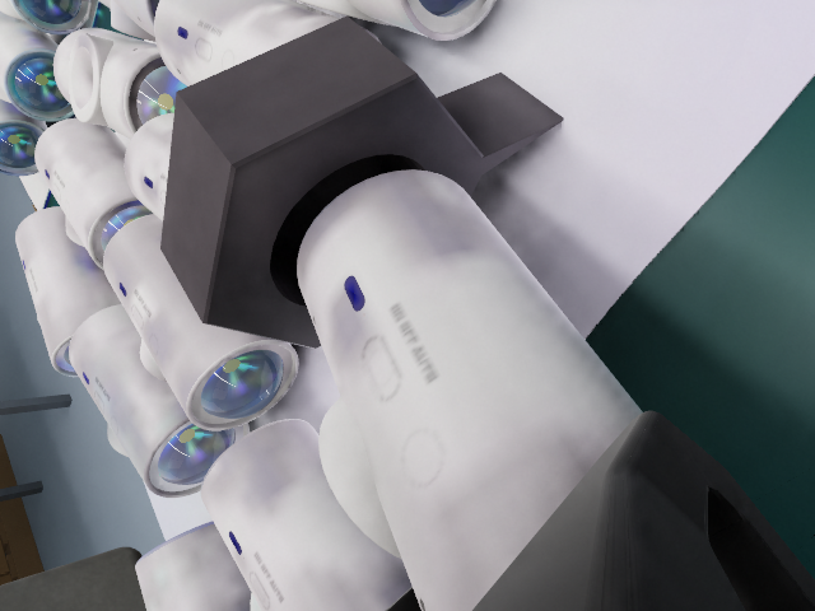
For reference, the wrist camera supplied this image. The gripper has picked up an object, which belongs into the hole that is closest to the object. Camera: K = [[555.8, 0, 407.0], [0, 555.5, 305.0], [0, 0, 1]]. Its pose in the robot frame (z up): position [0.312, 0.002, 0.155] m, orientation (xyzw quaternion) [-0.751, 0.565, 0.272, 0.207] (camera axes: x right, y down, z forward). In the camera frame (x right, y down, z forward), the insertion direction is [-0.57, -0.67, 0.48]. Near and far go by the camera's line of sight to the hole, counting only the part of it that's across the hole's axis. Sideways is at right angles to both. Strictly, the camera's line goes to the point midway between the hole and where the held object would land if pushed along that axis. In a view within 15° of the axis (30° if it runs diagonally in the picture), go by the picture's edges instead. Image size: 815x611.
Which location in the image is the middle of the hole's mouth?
(357, 237)
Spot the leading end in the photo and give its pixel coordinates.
(389, 251)
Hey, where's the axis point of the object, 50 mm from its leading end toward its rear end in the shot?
(479, 410)
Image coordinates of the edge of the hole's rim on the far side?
(391, 274)
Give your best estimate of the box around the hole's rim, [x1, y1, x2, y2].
[270, 154, 434, 306]
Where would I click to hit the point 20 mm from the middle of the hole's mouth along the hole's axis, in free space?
(400, 288)
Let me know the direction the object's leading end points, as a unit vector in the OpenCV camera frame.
[-0.37, -0.68, 0.64]
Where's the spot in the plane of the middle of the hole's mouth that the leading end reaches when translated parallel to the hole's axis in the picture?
(369, 228)
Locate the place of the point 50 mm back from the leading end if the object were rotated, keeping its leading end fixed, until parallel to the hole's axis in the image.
(521, 401)
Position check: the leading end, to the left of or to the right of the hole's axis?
right
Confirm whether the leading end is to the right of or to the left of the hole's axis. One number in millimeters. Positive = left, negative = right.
-3.8
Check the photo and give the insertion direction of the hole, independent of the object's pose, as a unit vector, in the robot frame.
[0.44, 0.90, 0.00]
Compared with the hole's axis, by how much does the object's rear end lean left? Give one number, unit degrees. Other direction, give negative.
+8
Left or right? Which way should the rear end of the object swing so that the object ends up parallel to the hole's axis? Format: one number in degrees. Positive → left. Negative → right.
-8
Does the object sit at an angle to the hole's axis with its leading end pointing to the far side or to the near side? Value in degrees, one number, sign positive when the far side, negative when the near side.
+12
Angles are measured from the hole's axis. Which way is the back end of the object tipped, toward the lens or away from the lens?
Toward the lens
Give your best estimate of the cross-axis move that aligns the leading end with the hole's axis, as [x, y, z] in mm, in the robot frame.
[-2.9, 1.4, 2.1]
